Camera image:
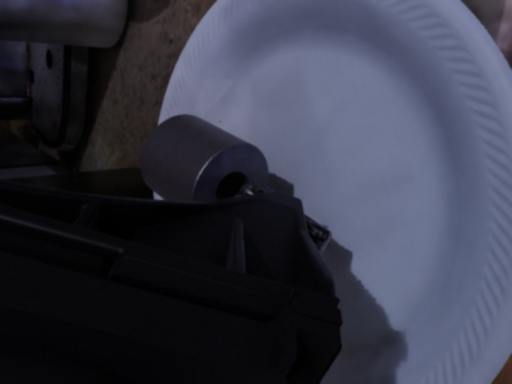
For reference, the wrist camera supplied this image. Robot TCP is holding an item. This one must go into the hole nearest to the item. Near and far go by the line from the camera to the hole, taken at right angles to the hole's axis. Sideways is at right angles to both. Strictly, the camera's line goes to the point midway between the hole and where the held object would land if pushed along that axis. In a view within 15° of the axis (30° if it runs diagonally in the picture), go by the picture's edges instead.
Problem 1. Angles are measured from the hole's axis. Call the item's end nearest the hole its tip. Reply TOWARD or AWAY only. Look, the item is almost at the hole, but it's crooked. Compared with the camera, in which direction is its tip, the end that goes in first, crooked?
TOWARD
